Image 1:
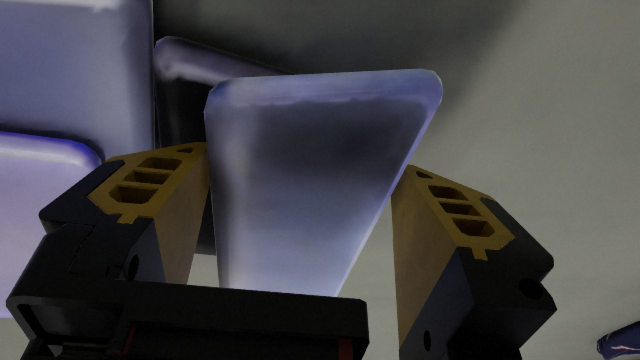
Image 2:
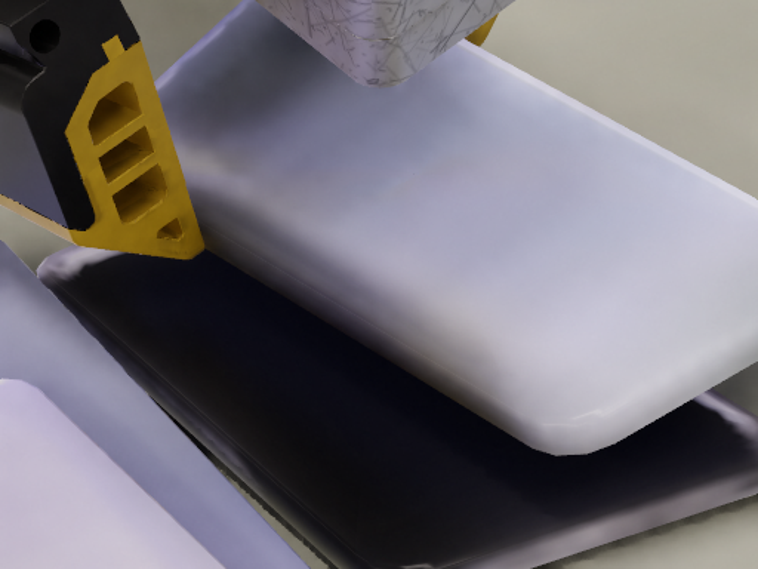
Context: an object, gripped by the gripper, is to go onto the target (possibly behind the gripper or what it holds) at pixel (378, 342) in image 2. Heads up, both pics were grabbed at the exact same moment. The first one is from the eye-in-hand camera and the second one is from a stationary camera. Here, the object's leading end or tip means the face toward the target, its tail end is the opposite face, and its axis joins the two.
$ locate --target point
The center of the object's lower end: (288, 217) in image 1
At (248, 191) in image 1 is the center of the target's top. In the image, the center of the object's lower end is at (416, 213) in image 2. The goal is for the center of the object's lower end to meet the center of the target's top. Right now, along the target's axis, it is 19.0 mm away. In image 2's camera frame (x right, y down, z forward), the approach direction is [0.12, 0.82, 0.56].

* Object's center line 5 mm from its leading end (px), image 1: (287, 226)
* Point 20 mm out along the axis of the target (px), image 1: (250, 227)
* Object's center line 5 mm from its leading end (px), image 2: (409, 193)
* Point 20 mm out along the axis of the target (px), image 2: (365, 255)
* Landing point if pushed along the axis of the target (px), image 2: (427, 295)
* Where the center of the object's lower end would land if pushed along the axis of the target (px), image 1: (284, 183)
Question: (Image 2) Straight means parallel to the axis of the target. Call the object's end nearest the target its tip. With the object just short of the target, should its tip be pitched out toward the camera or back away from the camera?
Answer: Out toward the camera
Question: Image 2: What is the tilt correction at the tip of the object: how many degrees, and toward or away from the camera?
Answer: 4° toward the camera
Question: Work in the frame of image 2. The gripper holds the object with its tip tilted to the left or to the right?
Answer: The tip is tilted to the right.
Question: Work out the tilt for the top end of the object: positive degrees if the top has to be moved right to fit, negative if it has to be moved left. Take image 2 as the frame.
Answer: +9°
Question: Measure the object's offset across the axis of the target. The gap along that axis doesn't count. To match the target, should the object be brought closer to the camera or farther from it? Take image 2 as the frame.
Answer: Closer
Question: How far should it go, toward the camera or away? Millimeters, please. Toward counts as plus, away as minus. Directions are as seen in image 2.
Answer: +13.7 mm
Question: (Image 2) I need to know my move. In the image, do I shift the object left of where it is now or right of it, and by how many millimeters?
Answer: Left of it, 10.5 mm
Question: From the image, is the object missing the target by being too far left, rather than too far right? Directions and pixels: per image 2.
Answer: No
